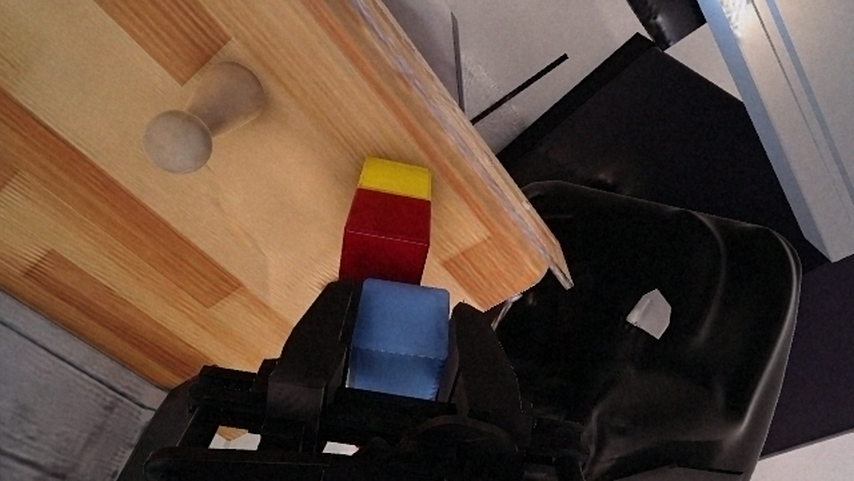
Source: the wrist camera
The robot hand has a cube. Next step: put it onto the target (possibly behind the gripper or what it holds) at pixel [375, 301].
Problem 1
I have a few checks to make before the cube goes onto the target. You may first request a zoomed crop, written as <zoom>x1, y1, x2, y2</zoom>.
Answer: <zoom>220, 140, 510, 430</zoom>
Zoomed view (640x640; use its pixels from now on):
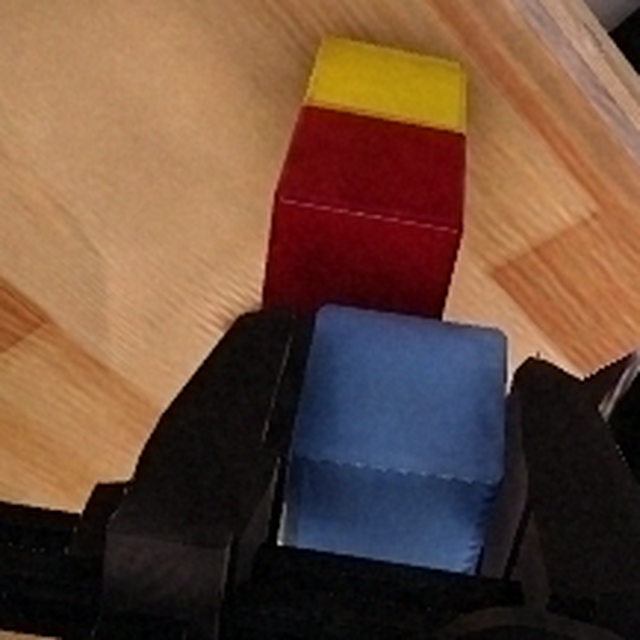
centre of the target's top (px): (343,356)
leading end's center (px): (403,374)
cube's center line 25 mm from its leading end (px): (387,505)
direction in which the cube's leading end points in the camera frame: [0.05, -0.67, 0.74]
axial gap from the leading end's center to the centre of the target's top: 3.9 mm
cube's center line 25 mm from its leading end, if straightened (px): (392,491)
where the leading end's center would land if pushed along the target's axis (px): (404,358)
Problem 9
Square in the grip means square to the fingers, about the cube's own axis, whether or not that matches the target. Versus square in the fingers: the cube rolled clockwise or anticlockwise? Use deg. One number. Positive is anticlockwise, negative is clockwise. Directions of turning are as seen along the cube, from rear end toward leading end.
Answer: 2
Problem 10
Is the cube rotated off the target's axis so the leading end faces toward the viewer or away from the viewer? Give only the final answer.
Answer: toward
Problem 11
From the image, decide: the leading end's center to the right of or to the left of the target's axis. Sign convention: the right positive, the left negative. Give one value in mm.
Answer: 10.3
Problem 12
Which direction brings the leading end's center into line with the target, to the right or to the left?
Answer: left
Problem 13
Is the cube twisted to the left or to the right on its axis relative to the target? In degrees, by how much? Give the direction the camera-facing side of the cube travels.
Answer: left, 2 degrees
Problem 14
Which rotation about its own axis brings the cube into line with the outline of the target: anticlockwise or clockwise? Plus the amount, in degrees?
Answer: clockwise, 2 degrees
